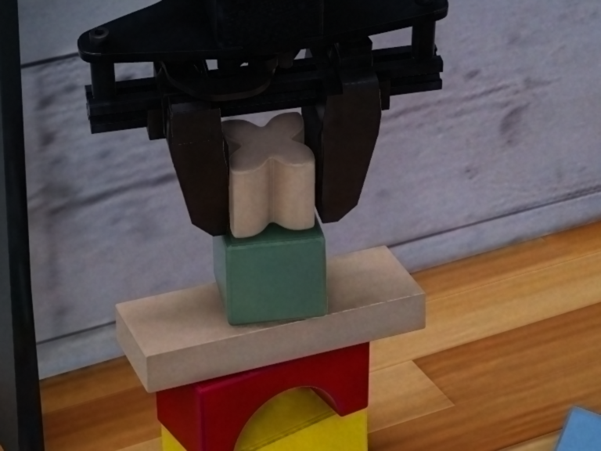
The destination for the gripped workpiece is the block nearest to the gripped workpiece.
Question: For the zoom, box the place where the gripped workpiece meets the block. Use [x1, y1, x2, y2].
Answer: [190, 80, 380, 270]
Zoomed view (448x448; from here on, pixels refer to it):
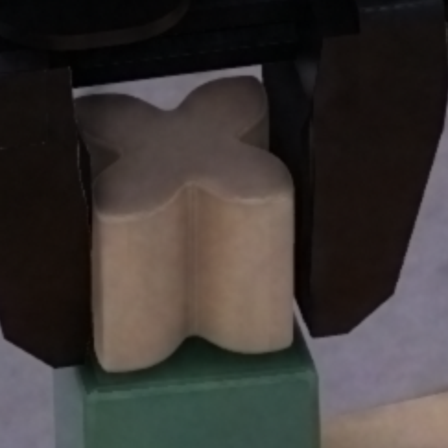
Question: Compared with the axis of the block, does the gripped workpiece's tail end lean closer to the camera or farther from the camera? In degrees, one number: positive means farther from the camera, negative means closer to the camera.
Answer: -10
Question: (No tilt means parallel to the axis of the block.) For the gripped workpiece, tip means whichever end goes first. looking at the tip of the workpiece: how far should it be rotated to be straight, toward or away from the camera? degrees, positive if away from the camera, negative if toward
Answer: -10°
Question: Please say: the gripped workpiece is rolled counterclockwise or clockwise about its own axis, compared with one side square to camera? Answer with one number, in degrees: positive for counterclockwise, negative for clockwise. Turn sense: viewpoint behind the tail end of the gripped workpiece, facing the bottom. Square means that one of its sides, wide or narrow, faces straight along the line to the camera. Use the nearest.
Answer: 9
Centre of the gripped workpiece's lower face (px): x=182, y=301
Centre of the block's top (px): x=180, y=318
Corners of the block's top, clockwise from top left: x=48, y=273, x=272, y=249, x=317, y=366, x=84, y=392
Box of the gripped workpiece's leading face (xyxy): [69, 228, 298, 378]
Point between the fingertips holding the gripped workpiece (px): x=181, y=300
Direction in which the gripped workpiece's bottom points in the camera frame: [0.00, 0.76, 0.65]
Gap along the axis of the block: 2 mm
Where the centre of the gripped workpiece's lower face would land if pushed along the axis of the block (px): x=182, y=318
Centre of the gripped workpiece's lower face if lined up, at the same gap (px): x=180, y=302
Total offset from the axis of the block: 0 mm
